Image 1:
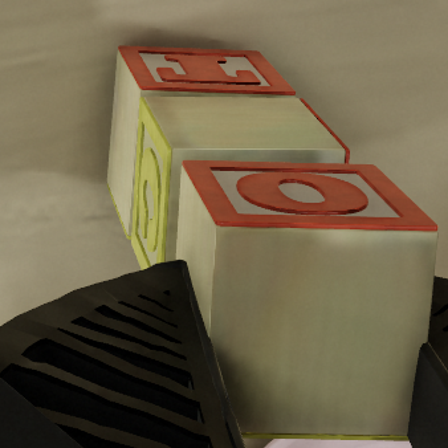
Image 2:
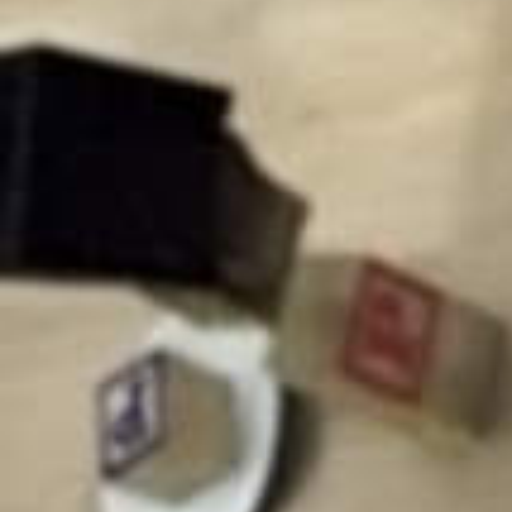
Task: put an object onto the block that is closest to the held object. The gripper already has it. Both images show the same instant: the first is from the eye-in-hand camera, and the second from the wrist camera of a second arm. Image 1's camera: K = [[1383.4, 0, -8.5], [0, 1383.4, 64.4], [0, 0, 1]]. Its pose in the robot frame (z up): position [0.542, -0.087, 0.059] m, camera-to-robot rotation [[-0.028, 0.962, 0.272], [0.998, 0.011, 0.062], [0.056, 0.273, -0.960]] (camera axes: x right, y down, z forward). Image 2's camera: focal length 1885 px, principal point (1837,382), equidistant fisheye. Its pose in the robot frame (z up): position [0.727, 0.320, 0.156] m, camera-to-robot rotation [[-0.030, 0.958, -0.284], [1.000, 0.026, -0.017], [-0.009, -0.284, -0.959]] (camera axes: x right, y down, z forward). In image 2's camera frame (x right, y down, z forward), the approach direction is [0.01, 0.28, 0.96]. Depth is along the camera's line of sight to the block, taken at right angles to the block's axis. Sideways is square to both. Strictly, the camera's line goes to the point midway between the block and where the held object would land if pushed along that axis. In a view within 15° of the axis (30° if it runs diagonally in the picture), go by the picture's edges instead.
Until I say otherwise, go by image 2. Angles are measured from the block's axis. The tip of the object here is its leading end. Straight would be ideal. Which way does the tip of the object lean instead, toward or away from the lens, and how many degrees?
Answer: Toward the lens, 3°

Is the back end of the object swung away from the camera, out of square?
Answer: Yes

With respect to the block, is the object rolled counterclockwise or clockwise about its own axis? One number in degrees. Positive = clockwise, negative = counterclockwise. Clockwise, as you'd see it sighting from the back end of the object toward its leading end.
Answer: 0

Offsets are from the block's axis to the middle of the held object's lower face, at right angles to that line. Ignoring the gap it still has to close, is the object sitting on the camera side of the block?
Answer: No

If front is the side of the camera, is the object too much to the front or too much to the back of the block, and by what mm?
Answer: Too much to the back, 3.2 mm.

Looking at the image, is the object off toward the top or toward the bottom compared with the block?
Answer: It's off toward the top of the image.

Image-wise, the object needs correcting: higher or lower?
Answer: Lower
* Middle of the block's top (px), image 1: (253,231)
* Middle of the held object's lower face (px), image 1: (270,257)
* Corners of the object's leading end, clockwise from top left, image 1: (181,159), (374,164), (357,352), (169,348)
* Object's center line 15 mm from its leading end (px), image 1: (294,294)
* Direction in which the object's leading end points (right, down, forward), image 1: [-0.02, -0.21, 0.98]
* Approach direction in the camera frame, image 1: [-0.06, -0.27, 0.96]
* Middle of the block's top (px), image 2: (313,311)
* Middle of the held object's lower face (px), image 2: (257,268)
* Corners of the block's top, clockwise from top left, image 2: (288,252), (368,251), (340,374), (260,370)
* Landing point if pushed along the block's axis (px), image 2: (310,296)
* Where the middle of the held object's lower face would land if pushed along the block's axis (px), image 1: (241,210)
